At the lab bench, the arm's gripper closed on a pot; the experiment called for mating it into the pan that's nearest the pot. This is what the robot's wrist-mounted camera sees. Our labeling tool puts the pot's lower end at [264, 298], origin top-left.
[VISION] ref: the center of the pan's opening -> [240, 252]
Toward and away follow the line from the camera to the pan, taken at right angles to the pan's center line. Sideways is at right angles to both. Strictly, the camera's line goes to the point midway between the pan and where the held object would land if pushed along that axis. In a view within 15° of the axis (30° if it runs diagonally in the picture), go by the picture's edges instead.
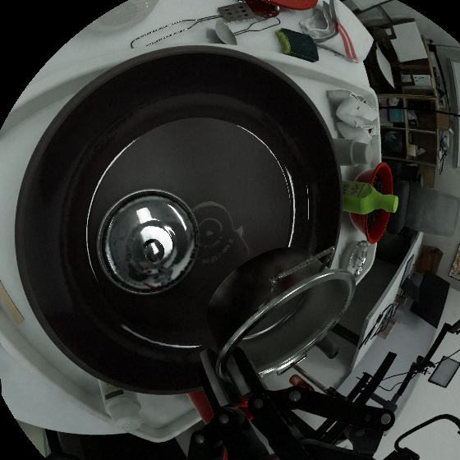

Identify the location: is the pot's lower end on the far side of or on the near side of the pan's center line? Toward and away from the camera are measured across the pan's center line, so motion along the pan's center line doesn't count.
Far side

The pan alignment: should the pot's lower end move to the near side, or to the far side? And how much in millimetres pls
Near side, 13 mm

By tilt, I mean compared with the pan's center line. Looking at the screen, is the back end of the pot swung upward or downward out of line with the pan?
downward

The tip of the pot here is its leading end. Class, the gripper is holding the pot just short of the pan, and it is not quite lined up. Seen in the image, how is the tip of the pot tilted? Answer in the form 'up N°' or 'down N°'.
up 15°

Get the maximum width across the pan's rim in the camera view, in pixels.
346 px

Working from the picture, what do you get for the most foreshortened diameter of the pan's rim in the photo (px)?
304 px

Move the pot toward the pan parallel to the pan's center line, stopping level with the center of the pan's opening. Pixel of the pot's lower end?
[237, 279]

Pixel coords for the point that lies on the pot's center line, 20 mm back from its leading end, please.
[280, 319]

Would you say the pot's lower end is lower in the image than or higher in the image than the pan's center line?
Lower

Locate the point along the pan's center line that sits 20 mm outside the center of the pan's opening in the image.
[256, 261]

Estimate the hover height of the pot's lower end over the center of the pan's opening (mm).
34 mm

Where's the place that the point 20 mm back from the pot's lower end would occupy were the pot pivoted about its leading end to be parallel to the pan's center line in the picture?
[285, 312]

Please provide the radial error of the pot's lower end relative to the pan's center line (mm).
23 mm
